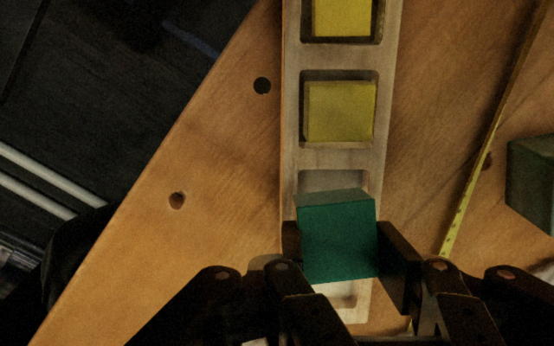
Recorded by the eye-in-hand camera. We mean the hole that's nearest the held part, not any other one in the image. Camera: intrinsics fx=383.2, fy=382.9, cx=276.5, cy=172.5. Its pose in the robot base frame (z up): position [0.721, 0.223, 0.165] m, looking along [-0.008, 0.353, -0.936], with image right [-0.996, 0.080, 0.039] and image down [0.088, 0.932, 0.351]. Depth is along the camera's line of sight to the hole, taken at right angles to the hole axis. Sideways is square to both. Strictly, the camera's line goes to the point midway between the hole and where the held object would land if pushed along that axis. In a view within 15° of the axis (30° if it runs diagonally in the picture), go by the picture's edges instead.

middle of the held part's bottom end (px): (328, 225)
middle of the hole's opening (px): (331, 203)
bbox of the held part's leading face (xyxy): [291, 186, 365, 263]
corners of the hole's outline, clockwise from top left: (297, 169), (370, 169), (363, 235), (295, 236)
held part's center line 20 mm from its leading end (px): (337, 240)
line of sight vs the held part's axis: 20°
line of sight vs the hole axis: 27°
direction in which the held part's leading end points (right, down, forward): [-0.04, -0.17, 0.98]
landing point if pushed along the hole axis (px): (320, 200)
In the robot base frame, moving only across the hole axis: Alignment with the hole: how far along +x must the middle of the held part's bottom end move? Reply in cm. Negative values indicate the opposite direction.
-0.62
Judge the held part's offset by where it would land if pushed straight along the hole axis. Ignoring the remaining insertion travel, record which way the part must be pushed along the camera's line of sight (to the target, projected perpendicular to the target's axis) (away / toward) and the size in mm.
Away, 4.4 mm
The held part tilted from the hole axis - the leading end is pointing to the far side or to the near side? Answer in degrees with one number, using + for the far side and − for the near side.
+10
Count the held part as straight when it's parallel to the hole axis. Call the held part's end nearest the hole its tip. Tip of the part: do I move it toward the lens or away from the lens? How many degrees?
Toward the lens, 10°
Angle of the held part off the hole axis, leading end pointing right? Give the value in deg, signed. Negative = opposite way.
-4
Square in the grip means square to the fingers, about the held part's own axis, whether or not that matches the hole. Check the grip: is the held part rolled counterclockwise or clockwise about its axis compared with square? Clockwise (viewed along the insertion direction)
counterclockwise
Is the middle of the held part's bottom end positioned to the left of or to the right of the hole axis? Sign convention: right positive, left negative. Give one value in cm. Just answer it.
-0.52
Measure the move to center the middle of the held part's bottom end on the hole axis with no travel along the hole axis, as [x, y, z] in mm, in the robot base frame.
[-6.2, 2.8, 0.0]
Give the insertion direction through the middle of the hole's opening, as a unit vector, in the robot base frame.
[0.00, 0.00, -1.00]
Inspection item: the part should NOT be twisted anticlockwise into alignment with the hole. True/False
True
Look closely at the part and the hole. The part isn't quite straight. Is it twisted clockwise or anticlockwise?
anticlockwise
